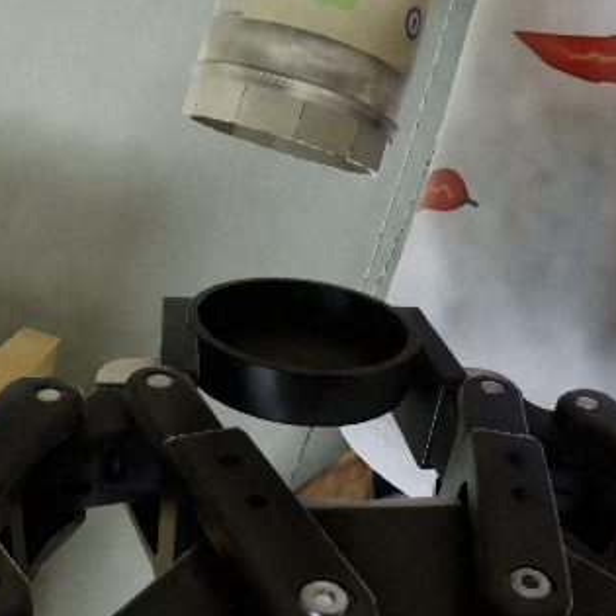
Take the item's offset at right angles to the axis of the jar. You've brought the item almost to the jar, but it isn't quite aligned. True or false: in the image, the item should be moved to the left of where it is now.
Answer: True
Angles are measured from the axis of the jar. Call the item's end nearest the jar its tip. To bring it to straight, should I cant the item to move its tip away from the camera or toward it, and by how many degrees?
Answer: Tip away from the camera, 15°
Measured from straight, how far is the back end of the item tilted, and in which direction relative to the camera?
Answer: 15°, away from the camera
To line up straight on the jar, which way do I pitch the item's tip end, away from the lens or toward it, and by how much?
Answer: Away from the lens, 15°
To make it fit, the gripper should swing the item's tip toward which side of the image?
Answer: Right
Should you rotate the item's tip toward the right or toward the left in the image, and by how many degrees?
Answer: Toward the right, 10°
